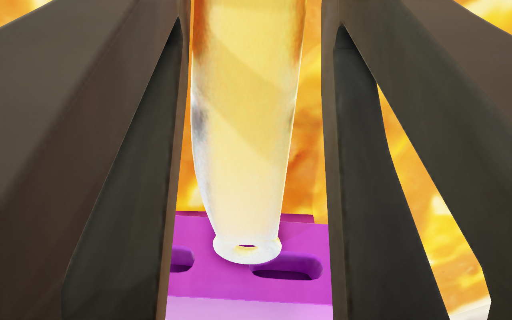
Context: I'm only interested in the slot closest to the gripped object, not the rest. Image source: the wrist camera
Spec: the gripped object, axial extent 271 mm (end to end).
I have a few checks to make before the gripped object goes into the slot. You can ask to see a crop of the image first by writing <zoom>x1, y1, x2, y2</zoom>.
<zoom>90, 70, 340, 320</zoom>
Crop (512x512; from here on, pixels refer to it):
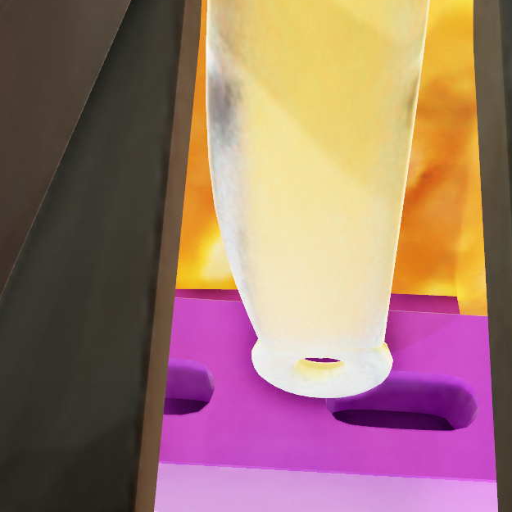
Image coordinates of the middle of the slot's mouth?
(401, 399)
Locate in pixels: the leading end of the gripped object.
(321, 390)
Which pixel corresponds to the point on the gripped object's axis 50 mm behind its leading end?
(324, 206)
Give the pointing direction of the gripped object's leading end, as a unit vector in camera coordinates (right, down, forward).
[-0.02, 0.63, 0.77]
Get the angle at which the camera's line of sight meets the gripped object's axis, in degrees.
26 degrees
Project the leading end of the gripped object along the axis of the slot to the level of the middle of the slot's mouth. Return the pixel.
(321, 396)
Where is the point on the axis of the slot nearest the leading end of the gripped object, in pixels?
(403, 393)
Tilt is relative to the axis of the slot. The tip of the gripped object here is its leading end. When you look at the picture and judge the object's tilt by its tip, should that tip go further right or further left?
The tip should go further left.
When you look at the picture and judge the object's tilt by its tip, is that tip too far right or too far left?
The tip is too far right.
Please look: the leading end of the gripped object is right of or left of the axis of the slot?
Left
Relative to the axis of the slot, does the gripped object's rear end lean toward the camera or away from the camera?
Away
